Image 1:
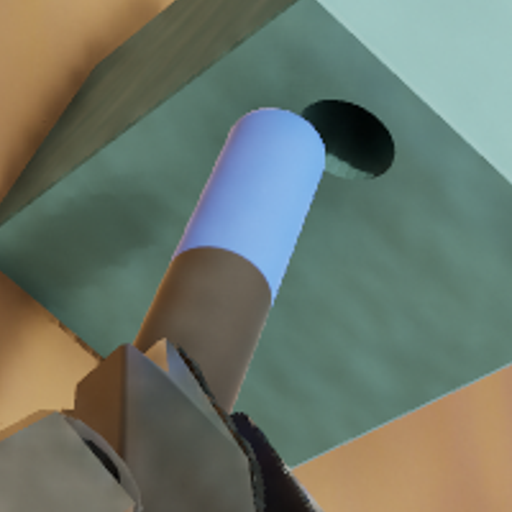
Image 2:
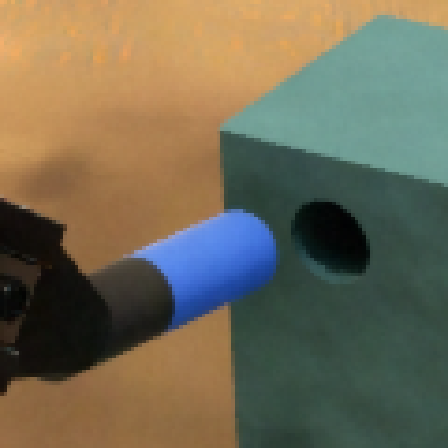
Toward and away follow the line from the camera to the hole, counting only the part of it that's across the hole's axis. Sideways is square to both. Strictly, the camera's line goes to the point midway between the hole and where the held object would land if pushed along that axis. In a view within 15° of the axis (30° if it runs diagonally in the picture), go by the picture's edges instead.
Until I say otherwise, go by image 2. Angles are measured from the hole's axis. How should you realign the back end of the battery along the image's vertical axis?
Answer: Tilt it down
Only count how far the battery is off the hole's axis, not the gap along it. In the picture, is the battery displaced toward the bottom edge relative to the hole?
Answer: No
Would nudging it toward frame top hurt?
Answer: Yes
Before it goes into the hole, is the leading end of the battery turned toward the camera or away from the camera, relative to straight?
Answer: away
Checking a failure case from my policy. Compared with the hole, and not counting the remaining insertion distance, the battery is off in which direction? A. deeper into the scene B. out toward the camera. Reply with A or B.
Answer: A
